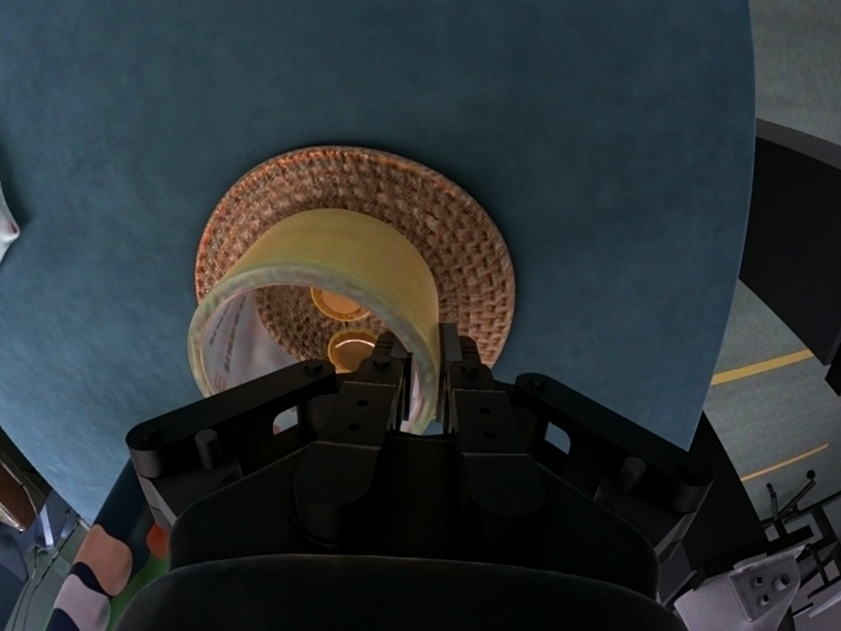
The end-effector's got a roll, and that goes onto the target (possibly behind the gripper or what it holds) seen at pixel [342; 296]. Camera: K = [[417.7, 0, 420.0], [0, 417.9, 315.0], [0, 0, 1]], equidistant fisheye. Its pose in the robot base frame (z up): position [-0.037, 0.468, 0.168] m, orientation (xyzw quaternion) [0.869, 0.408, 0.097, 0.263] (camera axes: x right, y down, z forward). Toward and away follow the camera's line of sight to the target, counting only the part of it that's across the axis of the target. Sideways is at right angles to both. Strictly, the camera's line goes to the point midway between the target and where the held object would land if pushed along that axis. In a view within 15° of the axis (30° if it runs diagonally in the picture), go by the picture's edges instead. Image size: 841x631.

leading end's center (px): [336, 306]
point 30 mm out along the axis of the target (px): [326, 335]
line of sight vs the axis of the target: 33°
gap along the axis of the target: 1.7 mm
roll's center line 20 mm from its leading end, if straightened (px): [325, 332]
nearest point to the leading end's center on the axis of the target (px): [341, 297]
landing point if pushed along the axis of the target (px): [337, 304]

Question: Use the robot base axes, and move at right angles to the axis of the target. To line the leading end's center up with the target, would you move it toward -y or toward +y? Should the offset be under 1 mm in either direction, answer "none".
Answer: +y

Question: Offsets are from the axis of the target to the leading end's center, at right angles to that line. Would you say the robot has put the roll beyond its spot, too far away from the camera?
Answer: Yes

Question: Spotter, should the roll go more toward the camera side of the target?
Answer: Yes

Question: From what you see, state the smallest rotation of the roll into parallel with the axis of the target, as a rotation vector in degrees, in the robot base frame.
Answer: [1, 0, 0]

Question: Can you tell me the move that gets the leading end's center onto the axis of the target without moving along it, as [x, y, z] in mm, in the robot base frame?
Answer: [-1.4, 4.8, 0.0]

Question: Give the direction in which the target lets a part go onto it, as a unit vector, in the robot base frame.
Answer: [0.00, 0.00, -1.00]
